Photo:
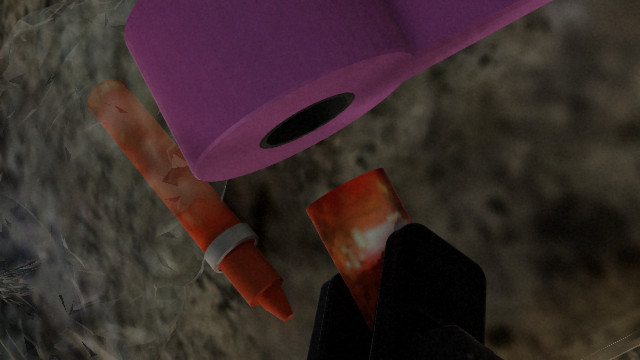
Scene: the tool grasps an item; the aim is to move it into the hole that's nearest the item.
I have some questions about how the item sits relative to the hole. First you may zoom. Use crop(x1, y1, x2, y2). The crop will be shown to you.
crop(220, 60, 440, 280)
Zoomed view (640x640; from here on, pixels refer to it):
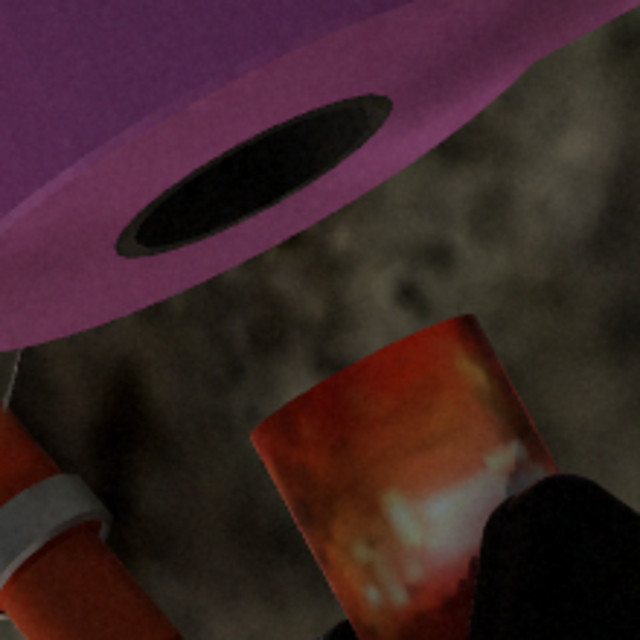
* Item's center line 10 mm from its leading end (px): (428, 497)
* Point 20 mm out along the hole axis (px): (385, 417)
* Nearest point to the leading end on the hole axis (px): (361, 373)

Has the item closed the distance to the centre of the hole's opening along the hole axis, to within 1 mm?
No

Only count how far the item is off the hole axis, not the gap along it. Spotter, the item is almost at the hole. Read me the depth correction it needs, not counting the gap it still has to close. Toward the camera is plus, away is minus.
+2 mm
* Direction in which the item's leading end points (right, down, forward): [-0.47, -0.87, 0.15]
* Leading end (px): (362, 377)
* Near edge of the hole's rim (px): (239, 150)
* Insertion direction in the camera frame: [-0.47, -0.87, 0.15]
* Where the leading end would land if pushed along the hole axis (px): (257, 185)

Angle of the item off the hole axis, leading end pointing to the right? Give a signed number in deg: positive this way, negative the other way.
0
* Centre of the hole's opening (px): (254, 178)
